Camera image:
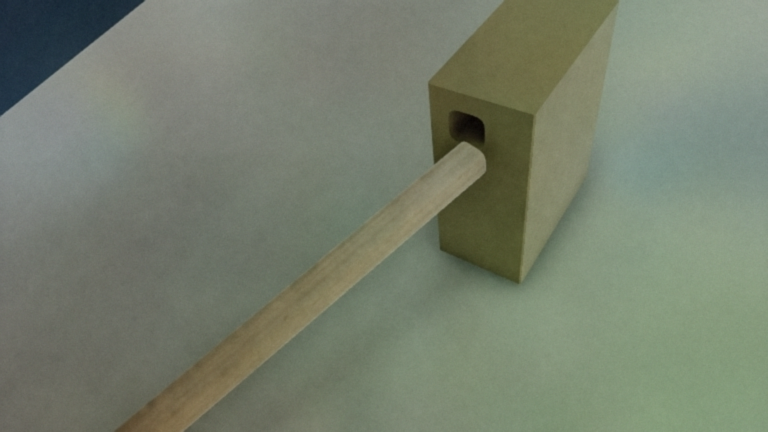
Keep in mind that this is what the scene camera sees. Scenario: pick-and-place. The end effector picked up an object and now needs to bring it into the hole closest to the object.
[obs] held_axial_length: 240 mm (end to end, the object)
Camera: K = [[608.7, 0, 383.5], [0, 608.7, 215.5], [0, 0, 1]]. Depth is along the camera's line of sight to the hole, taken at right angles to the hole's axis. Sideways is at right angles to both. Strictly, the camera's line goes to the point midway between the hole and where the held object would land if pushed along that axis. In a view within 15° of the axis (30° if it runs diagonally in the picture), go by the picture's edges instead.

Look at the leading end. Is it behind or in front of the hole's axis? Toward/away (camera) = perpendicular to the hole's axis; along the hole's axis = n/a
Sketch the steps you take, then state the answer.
Leading end at (474, 156), hole at (466, 129)
Gap along the axis ≈ 3.6 mm
Pushed straight in, it lands at (482, 146)
Its miss has a component of 4.0 px away from the viewer
Scale that way ≈ 2.86 px/mm
Offset = 4.0 / 2.86 = 1.4 mm
So: behind
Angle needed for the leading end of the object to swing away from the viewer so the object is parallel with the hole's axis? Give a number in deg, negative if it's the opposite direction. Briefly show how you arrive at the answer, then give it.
If it were straight, the object would be seen about 50° from end-on
It's seen about 64° from end-on
Its back end leans 64 - 50 = 14° away from the viewer, so its leading end points toward the viewer
So: 14
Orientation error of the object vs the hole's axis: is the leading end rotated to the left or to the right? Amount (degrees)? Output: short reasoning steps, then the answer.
Leading end at (474, 156)
50 mm back along its center line: (310, 295)
If it were straight, that would be at (351, 315)
The difference has a component of 45.4 px to the left
At about 4.97 px/mm, that's 45.4 / 4.97 = 9.1 mm
Its back end leans asin(9.1 / 50) = 10° that way, so its leading end points to the right
So: right, 10°
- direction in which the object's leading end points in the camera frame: [0.74, -0.61, 0.28]
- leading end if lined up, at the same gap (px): (458, 138)
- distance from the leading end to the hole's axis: 5.6 mm
